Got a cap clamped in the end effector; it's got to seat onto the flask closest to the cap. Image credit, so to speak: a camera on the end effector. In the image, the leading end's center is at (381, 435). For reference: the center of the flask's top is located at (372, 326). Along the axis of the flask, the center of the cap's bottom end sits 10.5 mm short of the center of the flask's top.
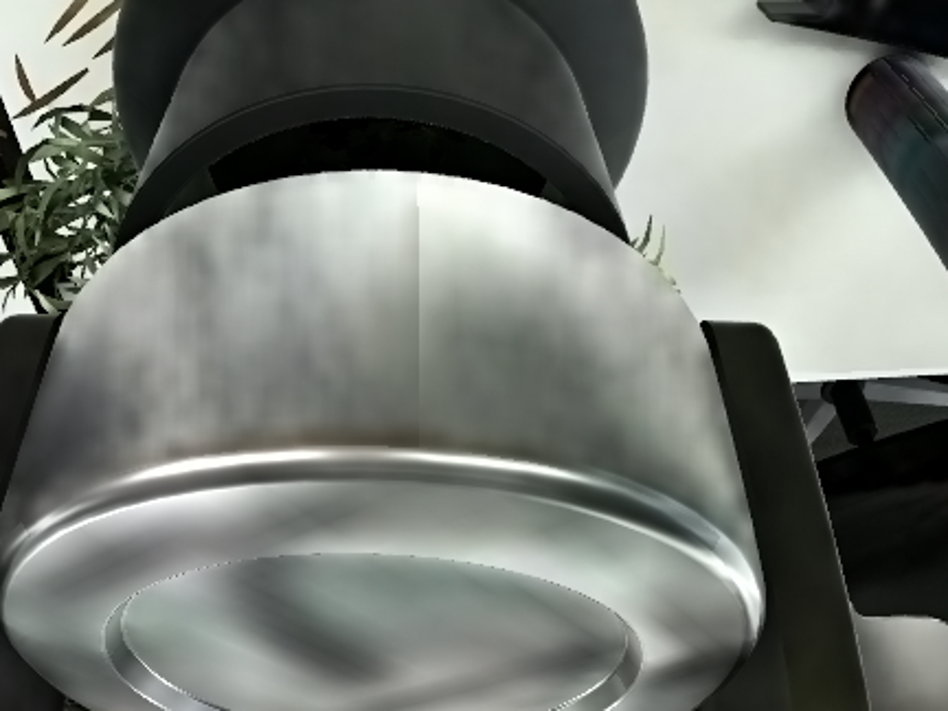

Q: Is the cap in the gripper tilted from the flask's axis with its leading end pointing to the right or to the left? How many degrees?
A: 0 degrees

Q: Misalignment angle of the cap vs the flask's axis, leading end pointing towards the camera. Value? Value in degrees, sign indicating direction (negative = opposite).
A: 4

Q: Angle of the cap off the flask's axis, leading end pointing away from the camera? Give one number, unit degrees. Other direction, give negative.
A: -4

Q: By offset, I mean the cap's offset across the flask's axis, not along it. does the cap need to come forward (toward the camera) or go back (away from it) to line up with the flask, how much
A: forward, 3 mm

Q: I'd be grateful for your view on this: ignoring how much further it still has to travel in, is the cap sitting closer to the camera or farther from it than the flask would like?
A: farther
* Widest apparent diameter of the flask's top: 534 px
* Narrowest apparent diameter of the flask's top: 401 px
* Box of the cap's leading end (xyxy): [53, 163, 713, 587]
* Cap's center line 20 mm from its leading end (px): (372, 650)
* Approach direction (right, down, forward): [0.06, -0.74, 0.67]
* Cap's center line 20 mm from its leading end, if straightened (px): (374, 642)
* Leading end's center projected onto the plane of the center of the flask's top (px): (383, 351)
